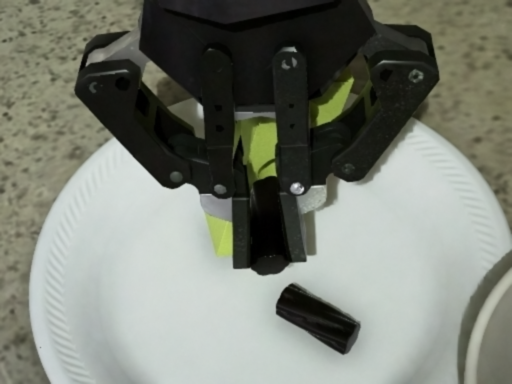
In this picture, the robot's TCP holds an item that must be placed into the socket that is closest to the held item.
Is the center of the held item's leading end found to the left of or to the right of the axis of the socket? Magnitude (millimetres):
left, 5.7 mm
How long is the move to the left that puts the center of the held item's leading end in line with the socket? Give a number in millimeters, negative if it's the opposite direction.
-5.7
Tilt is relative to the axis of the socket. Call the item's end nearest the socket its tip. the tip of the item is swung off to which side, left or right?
right
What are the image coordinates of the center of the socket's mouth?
x=278, y=170
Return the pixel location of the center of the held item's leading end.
x=268, y=184
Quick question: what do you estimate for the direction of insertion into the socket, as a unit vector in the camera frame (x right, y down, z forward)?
[-0.24, -0.78, 0.58]
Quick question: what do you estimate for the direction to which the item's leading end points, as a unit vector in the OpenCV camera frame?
[-0.03, -0.81, 0.59]
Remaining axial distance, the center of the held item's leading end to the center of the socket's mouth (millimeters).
5.8 mm
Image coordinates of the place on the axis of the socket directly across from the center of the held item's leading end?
x=281, y=180
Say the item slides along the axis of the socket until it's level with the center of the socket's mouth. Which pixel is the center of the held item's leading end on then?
x=265, y=174
